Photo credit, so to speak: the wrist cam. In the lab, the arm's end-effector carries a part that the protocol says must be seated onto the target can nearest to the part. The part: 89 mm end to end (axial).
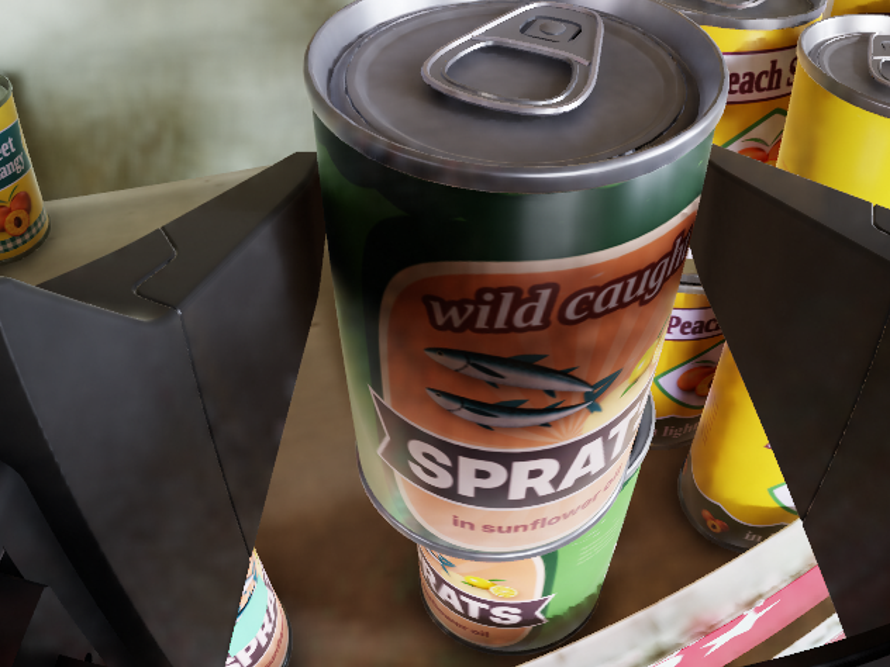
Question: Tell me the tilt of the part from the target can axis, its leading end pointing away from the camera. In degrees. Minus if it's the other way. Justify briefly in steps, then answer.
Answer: Leading end at [492, 445]
50 mm back along its center line: [505, 272]
If it were straight, that would be at [500, 261]
The difference has a component of 10.3 px towards the camera
At about 4.16 px/mm, that's 10.3 / 4.16 = 2.5 mm
Its top leans asin(2.5 / 50) = 3° that way, so its leading end points away from the camera
So: 3
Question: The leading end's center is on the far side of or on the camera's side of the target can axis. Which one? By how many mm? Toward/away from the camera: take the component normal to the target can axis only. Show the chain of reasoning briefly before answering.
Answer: Leading end at [492, 445], target can at [529, 404]
Gap along the axis ≈ 1.8 mm
Pushed straight on, it lands at [492, 450]
Its miss has a component of 47.7 px towards the camera
Scale that way ≈ 3.72 px/mm
Offset = 47.7 / 3.72 = 12.8 mm
So: camera's side, 12.8 mm
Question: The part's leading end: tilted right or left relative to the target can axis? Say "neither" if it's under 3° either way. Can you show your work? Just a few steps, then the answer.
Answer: Leading end at [492, 445]
50 mm back along its center line: [505, 272]
If it were straight, that would be at [500, 261]
The difference has a component of 5.4 px right
At about 6.5 px/mm, that's 5.4 / 6.5 = 0.8 mm
Its top leans asin(0.8 / 50) = 1° that way, so its leading end points left
So: neither
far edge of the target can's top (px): [533, 319]
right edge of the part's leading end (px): [628, 450]
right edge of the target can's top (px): [656, 406]
